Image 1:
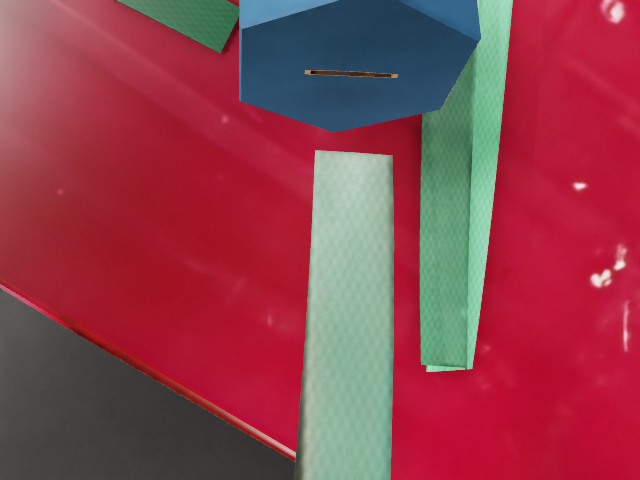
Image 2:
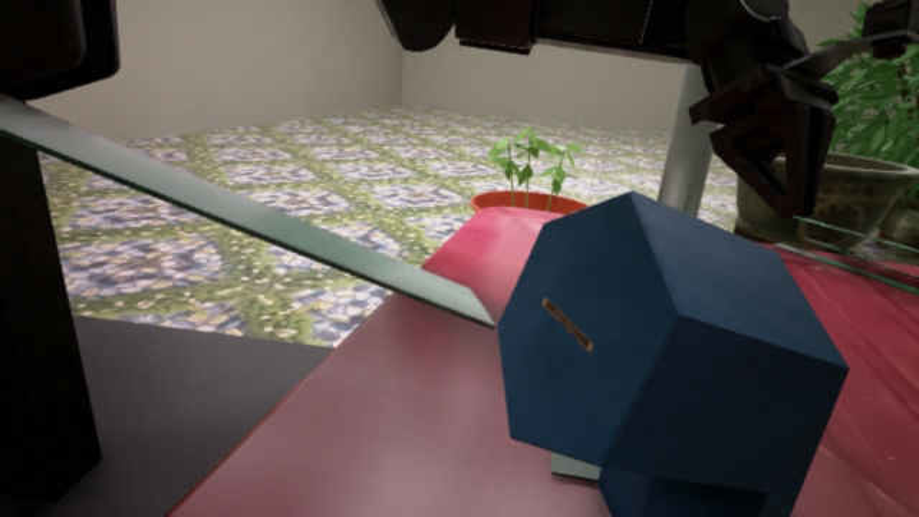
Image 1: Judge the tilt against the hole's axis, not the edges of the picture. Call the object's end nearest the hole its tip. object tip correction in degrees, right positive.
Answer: -5
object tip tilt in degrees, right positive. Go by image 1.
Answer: 5
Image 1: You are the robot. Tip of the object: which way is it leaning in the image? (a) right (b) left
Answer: a
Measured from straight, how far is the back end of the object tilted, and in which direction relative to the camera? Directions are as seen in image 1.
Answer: 6°, toward the camera
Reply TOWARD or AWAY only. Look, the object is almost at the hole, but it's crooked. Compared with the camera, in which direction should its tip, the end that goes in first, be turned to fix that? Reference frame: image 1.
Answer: TOWARD
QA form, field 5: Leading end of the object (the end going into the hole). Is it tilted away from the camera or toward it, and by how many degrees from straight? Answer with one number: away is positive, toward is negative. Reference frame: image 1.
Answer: 6°
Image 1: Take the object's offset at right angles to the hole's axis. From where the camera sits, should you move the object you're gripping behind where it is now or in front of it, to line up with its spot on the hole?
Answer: In front
